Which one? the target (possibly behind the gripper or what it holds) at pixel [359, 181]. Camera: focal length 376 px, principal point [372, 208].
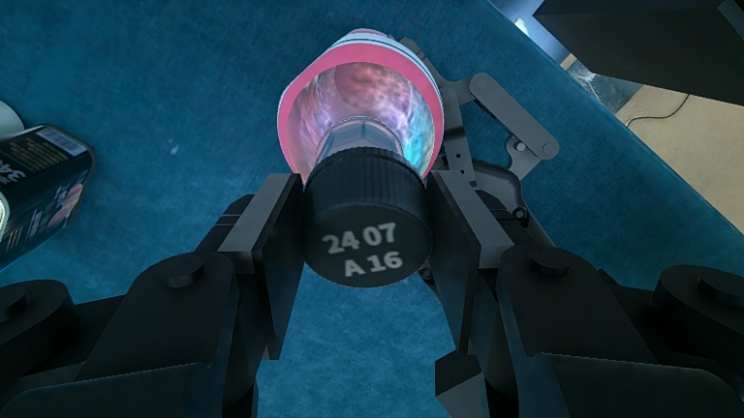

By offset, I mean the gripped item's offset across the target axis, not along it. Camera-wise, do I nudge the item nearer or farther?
nearer
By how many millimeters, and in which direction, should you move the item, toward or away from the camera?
2.0 mm toward the camera
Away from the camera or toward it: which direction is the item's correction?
Toward the camera.
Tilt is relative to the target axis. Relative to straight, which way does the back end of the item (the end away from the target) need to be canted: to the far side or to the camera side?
Camera side
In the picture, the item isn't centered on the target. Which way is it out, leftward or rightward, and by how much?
Rightward, 1.6 mm
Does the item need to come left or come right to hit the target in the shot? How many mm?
Left, 1.6 mm
